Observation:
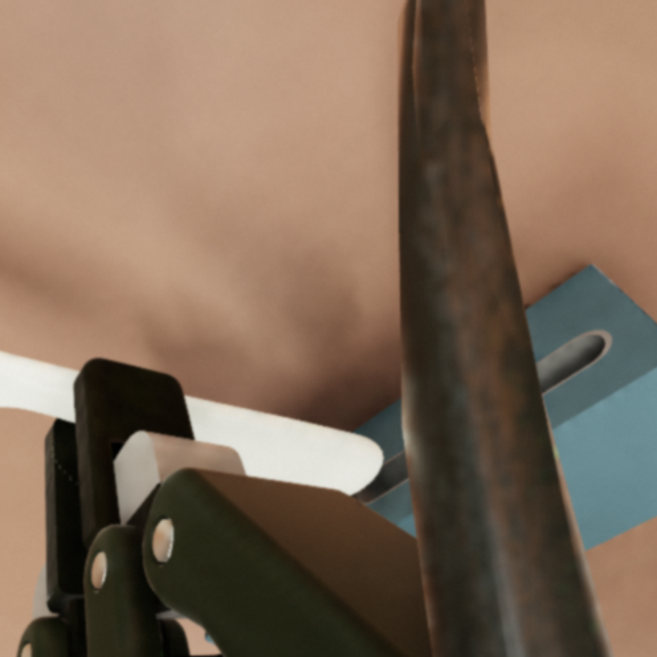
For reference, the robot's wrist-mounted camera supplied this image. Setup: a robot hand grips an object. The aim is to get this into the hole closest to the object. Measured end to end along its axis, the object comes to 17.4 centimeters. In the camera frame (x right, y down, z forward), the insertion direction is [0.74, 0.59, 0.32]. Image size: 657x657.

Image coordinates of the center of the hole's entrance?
[392, 473]
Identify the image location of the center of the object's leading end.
[369, 477]
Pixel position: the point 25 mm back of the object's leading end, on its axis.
[296, 457]
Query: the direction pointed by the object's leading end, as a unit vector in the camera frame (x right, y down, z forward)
[0.83, 0.33, 0.45]
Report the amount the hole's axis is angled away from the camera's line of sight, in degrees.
50
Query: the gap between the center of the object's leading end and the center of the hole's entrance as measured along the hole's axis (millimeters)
8.2
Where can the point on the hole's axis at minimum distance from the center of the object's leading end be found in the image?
[372, 458]
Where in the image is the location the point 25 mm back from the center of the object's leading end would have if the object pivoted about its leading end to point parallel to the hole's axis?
[303, 428]
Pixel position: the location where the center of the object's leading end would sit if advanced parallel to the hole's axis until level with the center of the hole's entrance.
[389, 492]
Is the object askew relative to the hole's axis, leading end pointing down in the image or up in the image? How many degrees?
16° up
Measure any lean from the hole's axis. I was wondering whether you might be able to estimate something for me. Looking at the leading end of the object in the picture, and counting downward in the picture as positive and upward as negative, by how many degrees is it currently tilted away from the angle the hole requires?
-16°
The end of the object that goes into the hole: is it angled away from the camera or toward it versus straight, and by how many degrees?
Away from the camera, 8°
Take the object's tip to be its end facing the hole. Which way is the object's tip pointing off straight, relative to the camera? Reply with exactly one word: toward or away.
away
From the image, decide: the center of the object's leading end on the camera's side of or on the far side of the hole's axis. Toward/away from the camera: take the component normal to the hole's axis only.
Camera's side
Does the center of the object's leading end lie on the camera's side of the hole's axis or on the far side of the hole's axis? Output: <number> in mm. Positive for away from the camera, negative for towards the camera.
-3.2
